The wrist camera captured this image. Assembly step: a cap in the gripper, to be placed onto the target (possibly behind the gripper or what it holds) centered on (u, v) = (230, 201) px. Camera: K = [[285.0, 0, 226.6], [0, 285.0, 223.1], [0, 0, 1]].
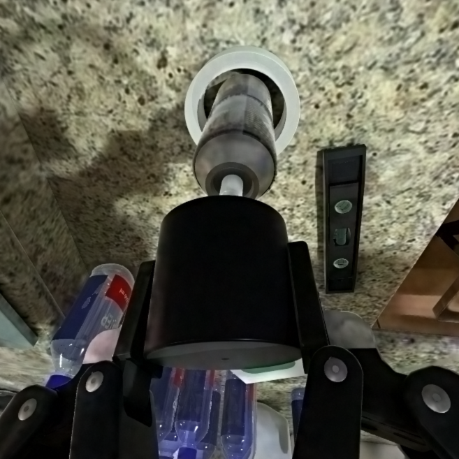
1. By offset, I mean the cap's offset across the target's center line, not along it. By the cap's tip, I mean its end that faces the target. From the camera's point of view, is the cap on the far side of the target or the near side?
The near side
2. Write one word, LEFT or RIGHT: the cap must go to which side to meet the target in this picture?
RIGHT
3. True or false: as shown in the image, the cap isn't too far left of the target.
False
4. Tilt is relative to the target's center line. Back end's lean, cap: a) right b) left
a
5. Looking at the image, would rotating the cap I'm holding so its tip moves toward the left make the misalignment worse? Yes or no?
Yes
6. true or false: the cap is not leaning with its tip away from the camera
true
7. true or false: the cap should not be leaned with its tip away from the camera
false
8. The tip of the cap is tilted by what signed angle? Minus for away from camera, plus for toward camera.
+15°
